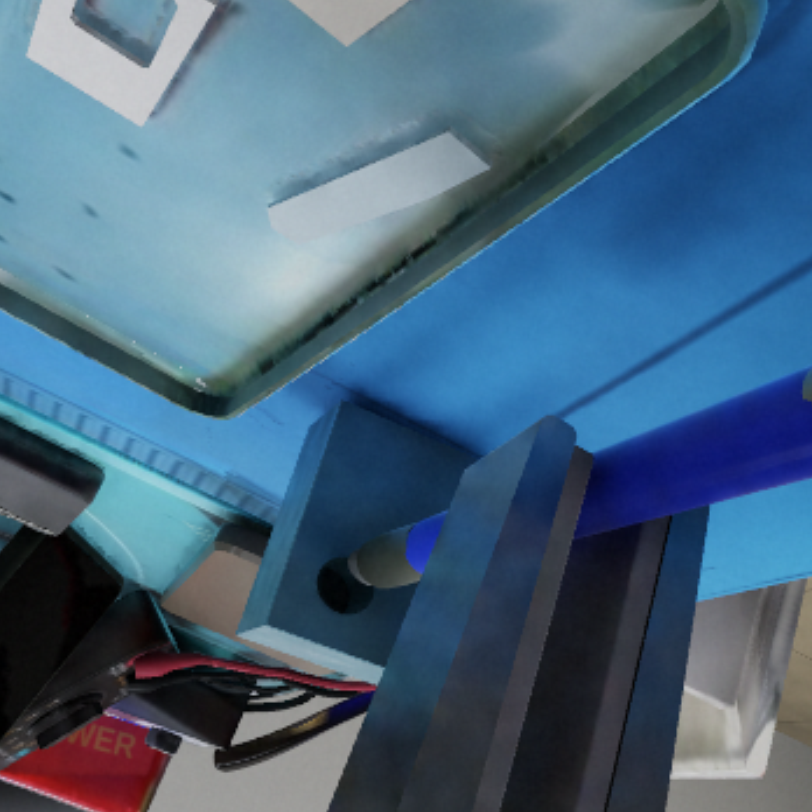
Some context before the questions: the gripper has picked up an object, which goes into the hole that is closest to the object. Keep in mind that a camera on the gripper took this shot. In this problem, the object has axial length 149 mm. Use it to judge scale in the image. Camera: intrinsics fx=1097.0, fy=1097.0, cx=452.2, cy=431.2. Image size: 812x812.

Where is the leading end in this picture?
[369, 567]

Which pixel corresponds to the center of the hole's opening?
[345, 585]

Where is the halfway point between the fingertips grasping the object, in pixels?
[582, 489]

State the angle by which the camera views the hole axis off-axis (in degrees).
20°

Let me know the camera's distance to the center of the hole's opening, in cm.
19.4 cm

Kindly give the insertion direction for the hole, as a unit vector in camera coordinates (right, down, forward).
[-0.41, 0.24, 0.88]

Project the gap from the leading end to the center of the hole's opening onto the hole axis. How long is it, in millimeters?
3 mm

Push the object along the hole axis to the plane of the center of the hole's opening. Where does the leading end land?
[363, 570]

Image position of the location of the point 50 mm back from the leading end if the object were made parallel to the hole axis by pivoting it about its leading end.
[499, 518]

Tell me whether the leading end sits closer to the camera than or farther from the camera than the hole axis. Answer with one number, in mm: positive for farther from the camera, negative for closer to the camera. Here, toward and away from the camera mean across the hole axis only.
4

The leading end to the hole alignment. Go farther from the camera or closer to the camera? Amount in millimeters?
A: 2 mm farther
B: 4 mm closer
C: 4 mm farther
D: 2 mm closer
B

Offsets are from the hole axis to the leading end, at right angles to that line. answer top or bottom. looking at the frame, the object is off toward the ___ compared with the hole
top

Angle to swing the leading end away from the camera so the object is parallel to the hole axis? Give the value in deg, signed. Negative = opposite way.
-1

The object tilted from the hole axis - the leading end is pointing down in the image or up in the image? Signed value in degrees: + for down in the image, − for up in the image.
-1

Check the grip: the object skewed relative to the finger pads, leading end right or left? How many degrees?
Left, 1°
